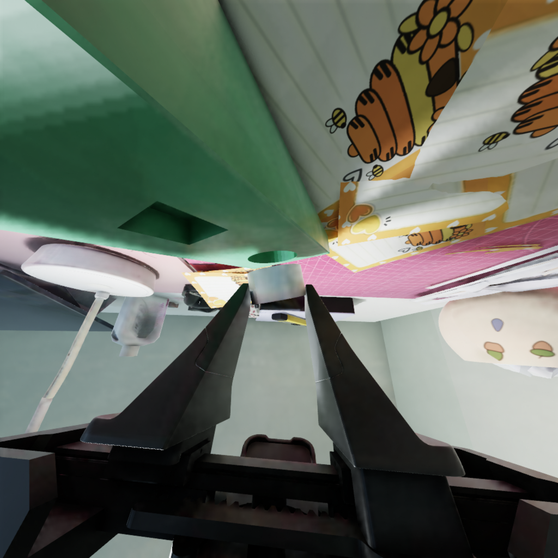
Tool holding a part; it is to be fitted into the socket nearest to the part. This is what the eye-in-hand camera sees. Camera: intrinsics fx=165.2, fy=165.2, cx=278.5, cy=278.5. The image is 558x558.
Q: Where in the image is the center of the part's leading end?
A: (274, 270)

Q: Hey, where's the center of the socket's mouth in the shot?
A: (272, 257)

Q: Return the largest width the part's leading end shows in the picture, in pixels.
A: 55 px

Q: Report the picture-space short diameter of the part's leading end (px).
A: 8 px

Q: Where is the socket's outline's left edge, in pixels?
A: (247, 260)

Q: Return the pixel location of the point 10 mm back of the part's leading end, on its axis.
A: (276, 285)

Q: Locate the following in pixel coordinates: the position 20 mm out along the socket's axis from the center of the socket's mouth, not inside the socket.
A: (275, 285)

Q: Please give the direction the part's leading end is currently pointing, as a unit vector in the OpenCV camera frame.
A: [-0.18, -0.98, 0.08]

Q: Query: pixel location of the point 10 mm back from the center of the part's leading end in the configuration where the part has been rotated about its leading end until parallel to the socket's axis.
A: (275, 285)

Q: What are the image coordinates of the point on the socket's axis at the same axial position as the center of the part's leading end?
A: (274, 272)

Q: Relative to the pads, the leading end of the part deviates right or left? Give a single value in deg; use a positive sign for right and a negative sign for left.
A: -11.5

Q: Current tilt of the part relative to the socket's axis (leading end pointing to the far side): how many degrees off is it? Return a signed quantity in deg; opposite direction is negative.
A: -0.9

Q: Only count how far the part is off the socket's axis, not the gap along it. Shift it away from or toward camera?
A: Away

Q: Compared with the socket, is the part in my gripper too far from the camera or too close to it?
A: It's too close to the camera.
